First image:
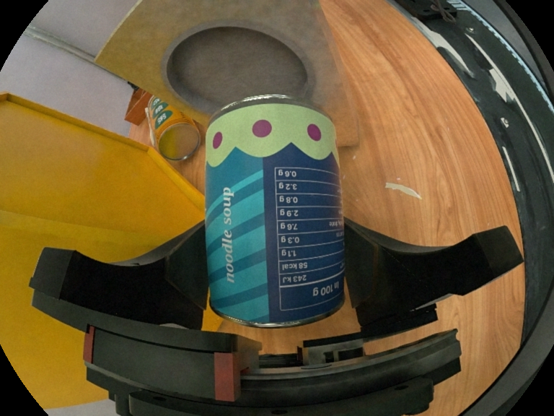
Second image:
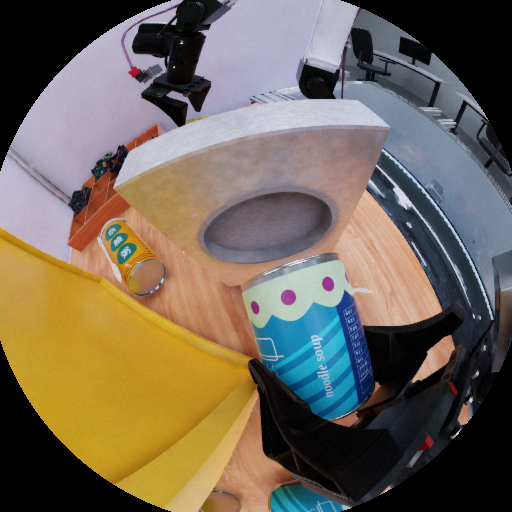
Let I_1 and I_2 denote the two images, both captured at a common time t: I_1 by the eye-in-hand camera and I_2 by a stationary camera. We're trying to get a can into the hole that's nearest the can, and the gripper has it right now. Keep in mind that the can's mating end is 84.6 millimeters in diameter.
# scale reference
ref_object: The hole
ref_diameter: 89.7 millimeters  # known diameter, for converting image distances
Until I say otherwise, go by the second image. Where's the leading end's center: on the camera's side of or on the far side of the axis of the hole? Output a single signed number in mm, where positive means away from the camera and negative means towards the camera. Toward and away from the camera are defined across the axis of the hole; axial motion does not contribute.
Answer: 33
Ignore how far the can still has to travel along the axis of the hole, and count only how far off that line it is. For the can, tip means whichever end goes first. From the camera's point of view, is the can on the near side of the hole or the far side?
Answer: The far side.
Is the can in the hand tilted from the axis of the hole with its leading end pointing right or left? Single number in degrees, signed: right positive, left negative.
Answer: -4
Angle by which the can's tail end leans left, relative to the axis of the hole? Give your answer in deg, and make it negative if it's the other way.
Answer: -4
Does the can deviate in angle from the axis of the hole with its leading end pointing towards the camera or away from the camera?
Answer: Towards
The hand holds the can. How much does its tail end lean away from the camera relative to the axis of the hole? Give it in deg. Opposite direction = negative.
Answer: 7
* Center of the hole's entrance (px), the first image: (234, 83)
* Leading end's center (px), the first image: (270, 128)
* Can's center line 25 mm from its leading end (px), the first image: (271, 163)
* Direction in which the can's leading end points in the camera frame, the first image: [-0.04, -1.00, 0.07]
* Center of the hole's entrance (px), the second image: (270, 236)
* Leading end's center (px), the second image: (289, 272)
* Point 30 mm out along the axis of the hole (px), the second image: (279, 277)
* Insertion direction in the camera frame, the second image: [-0.17, -0.91, 0.39]
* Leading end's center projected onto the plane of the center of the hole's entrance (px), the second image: (284, 251)
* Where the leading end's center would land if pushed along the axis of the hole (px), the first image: (273, 106)
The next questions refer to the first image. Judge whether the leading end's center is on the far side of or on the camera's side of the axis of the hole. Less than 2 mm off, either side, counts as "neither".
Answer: Far side
